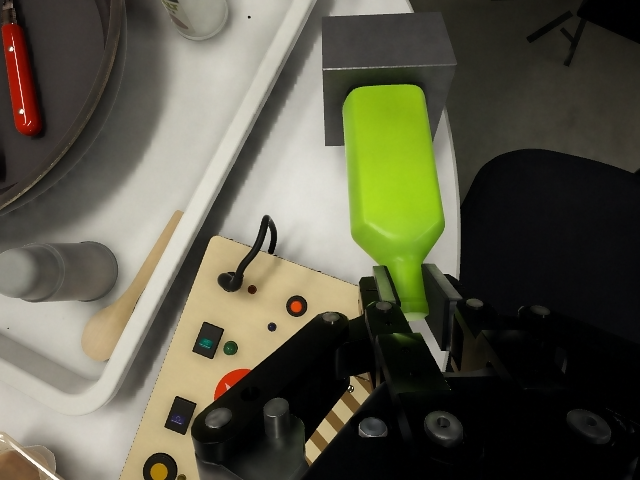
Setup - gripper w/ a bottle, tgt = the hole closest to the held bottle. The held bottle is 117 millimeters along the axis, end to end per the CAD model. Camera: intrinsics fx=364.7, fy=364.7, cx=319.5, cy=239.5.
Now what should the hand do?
Tilt the bottle's back end 8.2° towards the camera, pivoting on its leading end. Shift the bottle 5.4 mm away from the camera. Then push it straight in.

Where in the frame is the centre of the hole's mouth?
(384, 107)

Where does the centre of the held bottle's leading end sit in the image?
(382, 104)

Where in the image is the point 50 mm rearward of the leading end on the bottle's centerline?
(391, 183)

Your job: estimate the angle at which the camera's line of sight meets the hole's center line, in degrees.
40.5°

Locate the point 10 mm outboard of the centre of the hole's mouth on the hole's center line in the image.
(386, 119)

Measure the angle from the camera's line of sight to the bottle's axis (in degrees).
48.3°

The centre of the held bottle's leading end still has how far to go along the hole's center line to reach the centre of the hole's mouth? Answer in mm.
4.1 mm

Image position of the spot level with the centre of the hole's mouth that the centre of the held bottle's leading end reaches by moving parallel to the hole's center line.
(382, 99)

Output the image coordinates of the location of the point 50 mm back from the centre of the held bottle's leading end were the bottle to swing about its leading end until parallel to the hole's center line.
(392, 174)

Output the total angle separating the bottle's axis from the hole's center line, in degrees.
8.3°
